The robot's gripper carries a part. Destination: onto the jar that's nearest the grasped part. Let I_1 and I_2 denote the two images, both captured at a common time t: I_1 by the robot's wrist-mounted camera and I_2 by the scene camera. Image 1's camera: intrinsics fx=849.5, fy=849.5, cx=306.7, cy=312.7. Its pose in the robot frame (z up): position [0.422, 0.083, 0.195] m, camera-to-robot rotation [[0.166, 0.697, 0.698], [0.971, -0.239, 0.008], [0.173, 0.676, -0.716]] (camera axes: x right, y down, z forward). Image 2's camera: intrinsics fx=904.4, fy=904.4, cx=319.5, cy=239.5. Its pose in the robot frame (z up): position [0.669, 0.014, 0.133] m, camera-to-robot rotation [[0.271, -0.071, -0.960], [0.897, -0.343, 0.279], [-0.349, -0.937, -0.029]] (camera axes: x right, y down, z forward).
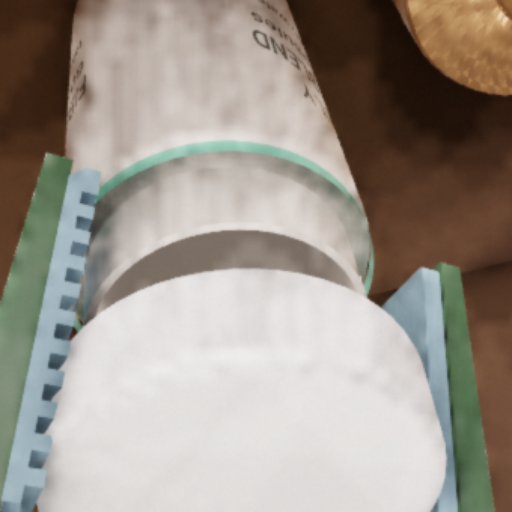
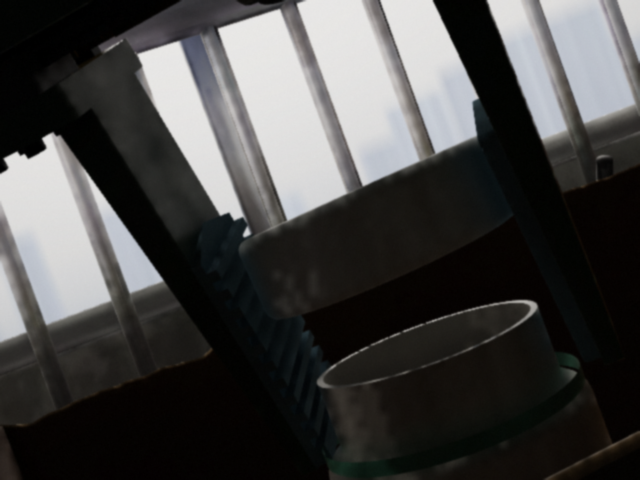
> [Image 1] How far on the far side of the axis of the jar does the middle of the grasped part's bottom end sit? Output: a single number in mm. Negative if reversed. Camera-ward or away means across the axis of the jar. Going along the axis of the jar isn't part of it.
-2
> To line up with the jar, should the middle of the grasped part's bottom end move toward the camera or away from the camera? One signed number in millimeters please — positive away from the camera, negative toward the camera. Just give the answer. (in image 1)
2
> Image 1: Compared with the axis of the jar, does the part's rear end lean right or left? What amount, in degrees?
left, 4°
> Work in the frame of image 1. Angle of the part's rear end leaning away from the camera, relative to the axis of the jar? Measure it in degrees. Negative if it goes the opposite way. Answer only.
-1
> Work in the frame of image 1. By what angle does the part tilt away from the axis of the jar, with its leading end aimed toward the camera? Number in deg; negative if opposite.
-1
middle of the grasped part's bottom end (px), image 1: (240, 405)
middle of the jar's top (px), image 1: (230, 337)
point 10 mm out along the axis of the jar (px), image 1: (238, 386)
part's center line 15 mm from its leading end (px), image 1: (246, 497)
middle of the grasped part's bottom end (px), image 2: (393, 265)
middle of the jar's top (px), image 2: (425, 342)
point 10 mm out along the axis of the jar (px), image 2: (406, 291)
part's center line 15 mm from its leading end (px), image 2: (360, 191)
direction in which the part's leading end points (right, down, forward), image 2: [0.41, 0.91, 0.03]
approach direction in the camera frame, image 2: [0.35, 0.94, 0.03]
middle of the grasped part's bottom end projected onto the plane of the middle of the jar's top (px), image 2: (421, 341)
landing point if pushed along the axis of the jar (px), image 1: (228, 328)
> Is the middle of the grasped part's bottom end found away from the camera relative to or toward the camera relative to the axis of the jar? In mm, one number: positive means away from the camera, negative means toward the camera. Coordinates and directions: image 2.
2
